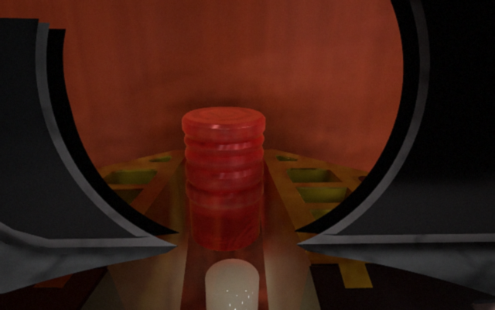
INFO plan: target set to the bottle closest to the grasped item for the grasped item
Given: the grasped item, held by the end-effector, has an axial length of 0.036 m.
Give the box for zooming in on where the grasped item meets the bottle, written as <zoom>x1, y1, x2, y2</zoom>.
<zoom>110, 40, 380, 310</zoom>
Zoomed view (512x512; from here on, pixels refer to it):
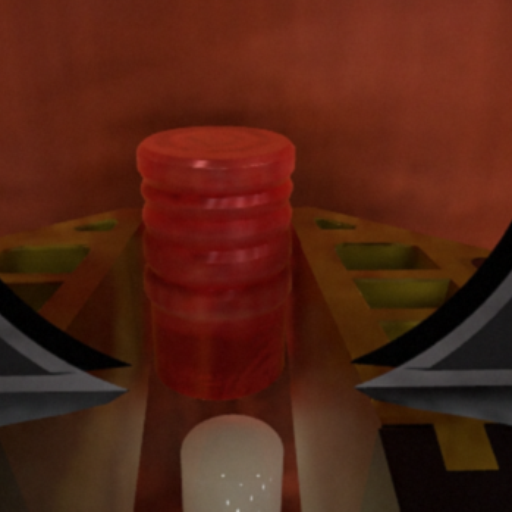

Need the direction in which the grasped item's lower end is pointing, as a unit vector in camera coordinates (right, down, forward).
[-0.01, 0.94, 0.34]

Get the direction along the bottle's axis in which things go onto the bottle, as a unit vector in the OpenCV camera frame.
[-0.02, 0.91, 0.40]

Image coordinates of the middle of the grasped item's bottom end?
[220, 363]

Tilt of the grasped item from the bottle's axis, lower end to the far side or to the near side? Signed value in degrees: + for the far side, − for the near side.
-3.8

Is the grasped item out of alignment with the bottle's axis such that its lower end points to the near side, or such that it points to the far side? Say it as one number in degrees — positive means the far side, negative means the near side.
-3.8

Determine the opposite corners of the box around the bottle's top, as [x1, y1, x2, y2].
[180, 413, 283, 490]

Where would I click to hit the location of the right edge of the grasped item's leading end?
[284, 361]

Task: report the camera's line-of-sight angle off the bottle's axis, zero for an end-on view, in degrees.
45.7

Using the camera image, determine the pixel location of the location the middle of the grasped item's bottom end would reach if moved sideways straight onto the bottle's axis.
[233, 352]

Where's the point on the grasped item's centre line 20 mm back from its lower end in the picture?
[218, 248]

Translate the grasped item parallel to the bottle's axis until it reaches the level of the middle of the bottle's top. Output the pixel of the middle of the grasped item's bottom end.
[220, 461]

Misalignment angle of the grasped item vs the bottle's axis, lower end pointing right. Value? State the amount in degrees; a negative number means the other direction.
0.7

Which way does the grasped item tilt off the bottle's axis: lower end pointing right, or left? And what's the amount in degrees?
0.7° right

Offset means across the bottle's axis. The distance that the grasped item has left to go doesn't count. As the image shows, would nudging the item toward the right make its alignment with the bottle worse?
No

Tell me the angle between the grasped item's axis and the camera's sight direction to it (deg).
56.8

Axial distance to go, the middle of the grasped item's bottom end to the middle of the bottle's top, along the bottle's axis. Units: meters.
0.0210 m

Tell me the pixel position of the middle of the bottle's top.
[232, 449]

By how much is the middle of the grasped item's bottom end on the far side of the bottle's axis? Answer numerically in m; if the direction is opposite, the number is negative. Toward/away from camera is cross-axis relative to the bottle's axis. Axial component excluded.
-0.0029

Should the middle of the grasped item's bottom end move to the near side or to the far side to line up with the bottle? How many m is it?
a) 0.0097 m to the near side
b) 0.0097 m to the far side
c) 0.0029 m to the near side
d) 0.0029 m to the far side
d
